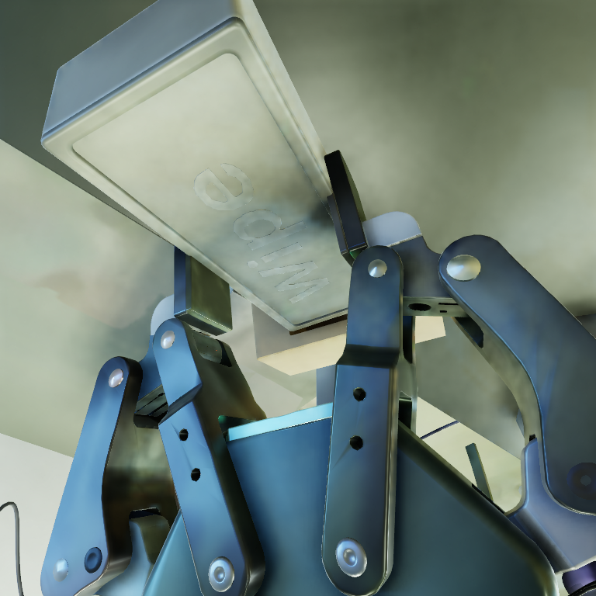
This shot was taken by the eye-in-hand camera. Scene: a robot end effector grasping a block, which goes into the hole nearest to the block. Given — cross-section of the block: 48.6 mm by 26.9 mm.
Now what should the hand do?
It's lined up and straight, so push it straight in.
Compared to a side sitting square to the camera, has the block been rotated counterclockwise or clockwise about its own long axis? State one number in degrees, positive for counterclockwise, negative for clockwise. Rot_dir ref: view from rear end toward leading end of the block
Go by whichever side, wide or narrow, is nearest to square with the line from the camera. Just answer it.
-23
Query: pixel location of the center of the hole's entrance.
(333,294)
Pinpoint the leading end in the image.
(332,292)
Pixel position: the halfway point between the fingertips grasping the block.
(266,198)
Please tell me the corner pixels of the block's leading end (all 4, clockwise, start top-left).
(283,285), (373,251), (389,300), (290,332)
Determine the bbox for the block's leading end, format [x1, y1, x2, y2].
[283, 251, 389, 332]
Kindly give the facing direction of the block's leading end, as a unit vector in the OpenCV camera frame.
[0.40, 0.38, 0.83]
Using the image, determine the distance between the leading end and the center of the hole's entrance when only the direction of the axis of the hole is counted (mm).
2 mm
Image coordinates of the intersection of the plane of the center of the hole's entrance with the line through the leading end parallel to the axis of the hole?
(333,293)
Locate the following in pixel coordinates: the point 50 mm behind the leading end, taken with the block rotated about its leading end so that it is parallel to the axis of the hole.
(290,240)
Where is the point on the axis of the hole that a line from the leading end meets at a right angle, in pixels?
(332,293)
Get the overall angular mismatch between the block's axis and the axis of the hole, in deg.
2°
